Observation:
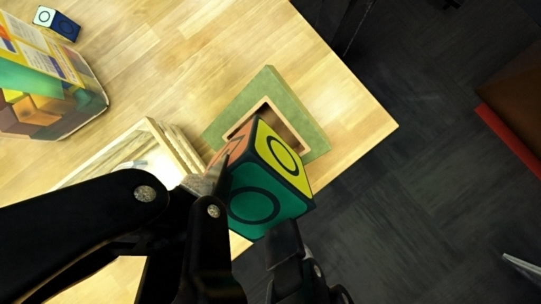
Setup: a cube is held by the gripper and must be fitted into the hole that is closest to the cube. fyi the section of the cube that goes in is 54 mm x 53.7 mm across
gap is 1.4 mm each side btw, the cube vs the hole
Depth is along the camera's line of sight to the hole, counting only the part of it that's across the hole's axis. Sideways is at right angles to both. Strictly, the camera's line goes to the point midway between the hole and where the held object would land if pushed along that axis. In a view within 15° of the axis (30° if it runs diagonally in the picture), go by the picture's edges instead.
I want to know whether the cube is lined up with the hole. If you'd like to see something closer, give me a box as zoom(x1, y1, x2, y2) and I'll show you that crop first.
zoom(180, 50, 370, 240)
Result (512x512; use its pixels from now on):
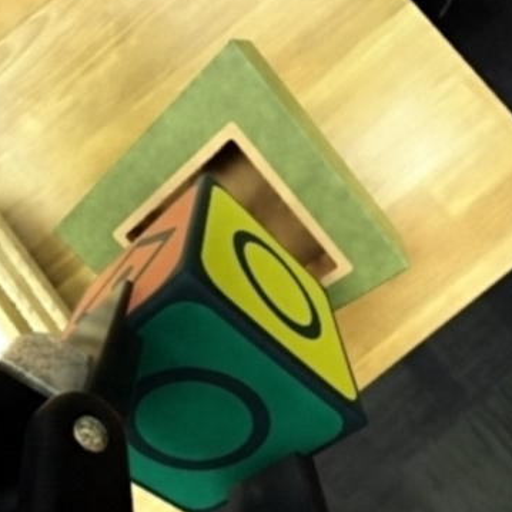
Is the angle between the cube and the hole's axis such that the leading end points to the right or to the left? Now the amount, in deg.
13° left
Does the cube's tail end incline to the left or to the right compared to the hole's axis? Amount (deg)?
13° right
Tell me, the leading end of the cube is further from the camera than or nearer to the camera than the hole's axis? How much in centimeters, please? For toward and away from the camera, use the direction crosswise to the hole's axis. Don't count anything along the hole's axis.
0.21 cm further
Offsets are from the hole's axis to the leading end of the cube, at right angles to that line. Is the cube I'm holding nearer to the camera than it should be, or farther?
It's farther than it should be.
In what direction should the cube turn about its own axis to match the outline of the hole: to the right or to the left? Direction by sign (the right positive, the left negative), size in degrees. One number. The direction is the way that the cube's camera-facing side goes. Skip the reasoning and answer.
1
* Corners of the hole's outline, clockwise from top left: [124, 236], [231, 137], [339, 267], [224, 340]
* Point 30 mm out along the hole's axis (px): [202, 291]
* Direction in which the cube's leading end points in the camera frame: [-0.01, -0.51, 0.86]
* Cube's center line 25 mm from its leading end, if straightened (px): [182, 330]
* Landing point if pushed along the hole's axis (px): [227, 256]
